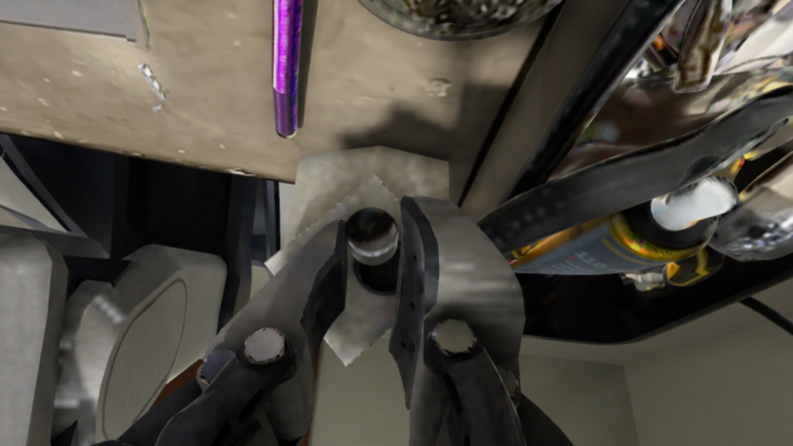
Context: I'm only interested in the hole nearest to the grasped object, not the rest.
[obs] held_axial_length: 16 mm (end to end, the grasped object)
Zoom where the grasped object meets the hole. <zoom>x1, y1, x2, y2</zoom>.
<zoom>290, 170, 440, 320</zoom>
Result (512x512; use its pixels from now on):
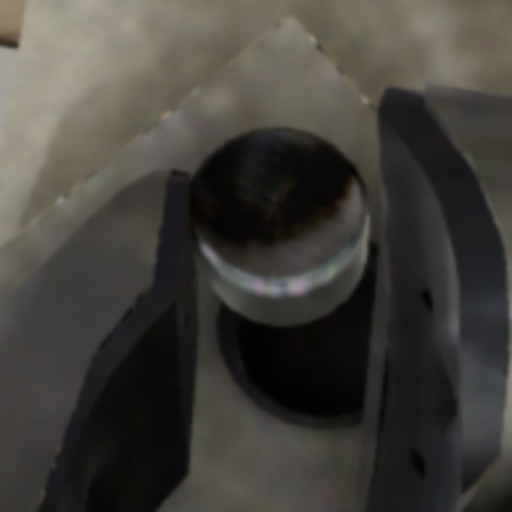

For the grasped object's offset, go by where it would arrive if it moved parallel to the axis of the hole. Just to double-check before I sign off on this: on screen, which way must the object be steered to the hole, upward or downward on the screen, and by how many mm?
Downward, 4.6 mm

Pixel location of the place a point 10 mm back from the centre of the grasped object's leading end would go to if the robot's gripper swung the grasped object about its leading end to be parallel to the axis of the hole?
(279, 230)

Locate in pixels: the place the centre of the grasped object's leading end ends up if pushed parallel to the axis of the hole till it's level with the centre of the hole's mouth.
(291, 281)

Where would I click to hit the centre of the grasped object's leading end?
(284, 251)

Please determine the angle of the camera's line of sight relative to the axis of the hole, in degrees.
8

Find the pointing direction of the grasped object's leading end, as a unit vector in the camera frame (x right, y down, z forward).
[-0.03, 0.28, 0.96]

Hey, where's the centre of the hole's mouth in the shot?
(324, 328)

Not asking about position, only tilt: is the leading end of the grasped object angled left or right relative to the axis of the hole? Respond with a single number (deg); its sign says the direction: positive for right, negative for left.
-1

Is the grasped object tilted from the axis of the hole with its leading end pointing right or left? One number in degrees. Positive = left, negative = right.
1

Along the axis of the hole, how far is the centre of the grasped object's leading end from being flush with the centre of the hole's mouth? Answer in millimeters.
Can't tell exactly when looking along the axis: about 7 to 23 mm. A side view would settle it.

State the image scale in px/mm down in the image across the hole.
10.1

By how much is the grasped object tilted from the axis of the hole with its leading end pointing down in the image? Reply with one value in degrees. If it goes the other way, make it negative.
3

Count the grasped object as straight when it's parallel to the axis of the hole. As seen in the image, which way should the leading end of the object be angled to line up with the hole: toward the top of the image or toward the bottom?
top

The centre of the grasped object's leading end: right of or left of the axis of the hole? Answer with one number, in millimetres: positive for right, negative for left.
-3.3

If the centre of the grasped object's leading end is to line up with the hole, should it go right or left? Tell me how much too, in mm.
3.3 mm right
